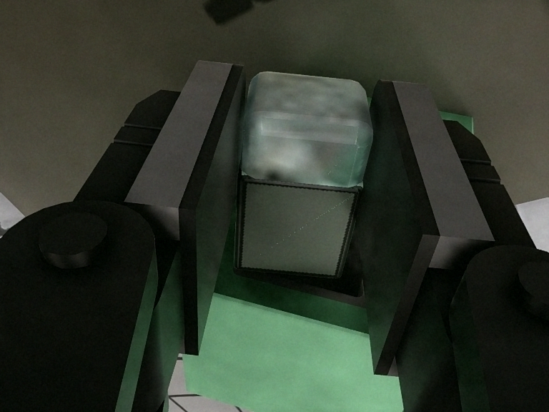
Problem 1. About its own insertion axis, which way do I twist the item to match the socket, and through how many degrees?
Clockwise, through 13 degrees.
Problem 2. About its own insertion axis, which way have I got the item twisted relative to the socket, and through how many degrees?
Counterclockwise, through 13 degrees.
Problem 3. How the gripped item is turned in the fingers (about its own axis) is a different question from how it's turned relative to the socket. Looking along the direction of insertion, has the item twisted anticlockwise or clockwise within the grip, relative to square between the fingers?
anticlockwise
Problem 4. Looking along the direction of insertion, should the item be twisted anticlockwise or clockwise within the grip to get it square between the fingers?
clockwise
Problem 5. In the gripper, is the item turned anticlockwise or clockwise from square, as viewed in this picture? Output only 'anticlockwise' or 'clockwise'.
anticlockwise
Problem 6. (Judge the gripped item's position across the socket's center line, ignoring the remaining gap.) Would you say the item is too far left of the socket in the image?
Yes
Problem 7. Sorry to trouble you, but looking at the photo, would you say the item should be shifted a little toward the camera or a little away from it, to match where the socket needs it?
away
